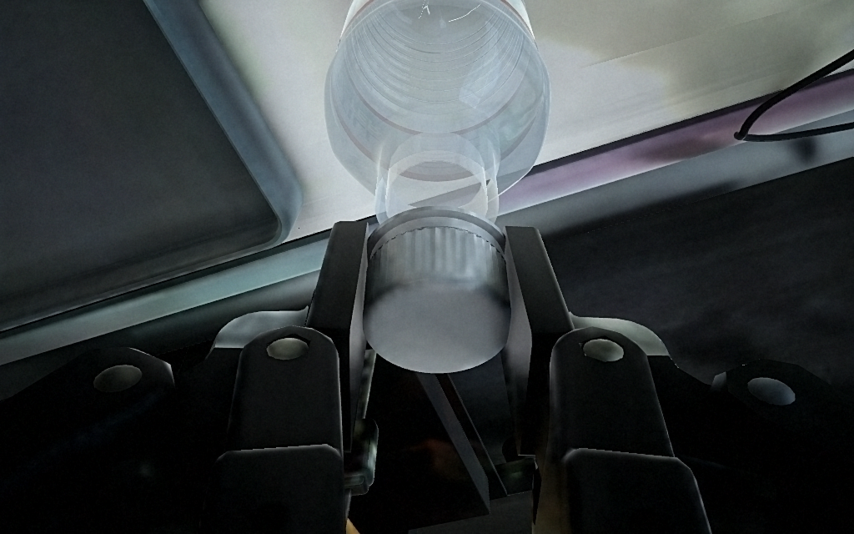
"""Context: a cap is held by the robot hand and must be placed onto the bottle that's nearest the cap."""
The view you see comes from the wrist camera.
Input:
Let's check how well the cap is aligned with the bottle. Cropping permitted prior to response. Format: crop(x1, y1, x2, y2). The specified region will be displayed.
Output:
crop(320, 40, 630, 350)
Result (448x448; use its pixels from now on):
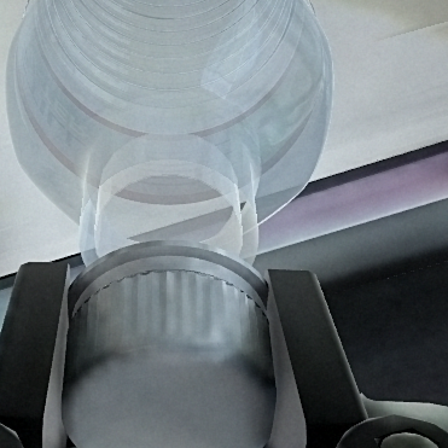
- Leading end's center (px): (169, 320)
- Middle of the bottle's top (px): (168, 240)
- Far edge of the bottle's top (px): (167, 300)
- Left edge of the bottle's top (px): (93, 239)
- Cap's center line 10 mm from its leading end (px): (169, 379)
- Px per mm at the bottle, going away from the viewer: 5.7
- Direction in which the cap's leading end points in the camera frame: [0.00, -0.71, 0.70]
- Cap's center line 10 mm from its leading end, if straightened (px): (168, 371)
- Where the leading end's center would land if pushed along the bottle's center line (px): (170, 212)
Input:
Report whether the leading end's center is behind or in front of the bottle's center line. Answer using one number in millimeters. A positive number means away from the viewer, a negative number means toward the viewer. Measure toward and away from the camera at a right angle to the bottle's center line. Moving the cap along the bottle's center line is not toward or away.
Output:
-5
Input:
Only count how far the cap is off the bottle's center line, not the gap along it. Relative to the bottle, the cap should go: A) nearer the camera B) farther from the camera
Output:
B
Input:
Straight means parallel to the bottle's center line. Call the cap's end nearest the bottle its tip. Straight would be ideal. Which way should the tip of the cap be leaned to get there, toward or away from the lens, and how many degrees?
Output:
Away from the lens, 8°
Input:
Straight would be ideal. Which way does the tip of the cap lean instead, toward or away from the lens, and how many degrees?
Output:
Toward the lens, 8°
